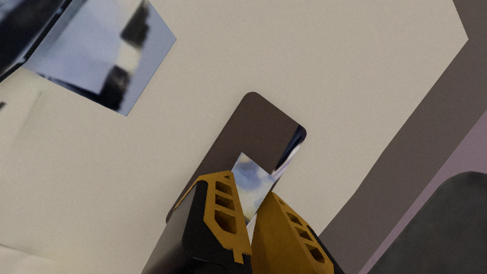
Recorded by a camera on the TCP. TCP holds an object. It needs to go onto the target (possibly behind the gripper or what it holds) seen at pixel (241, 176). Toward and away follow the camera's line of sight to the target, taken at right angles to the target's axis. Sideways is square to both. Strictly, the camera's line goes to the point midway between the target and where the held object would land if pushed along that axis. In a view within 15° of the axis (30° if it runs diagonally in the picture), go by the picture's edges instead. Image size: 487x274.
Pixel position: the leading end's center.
(245, 187)
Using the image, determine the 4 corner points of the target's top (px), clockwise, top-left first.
(248, 85), (311, 132), (235, 248), (161, 225)
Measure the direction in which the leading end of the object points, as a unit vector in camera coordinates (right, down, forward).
[-0.25, -0.17, 0.95]
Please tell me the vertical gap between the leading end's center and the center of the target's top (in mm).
12 mm
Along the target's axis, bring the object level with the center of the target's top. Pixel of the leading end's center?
(241, 179)
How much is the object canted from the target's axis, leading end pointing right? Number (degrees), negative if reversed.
-1
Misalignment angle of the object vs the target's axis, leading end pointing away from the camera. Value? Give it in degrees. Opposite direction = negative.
+2
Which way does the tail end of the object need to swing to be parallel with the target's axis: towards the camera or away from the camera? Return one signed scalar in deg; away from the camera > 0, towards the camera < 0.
+2
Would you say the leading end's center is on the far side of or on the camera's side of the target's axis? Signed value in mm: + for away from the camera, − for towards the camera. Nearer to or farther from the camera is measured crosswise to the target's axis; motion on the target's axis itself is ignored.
+3
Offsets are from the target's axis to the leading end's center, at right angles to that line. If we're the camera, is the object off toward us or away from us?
away from us
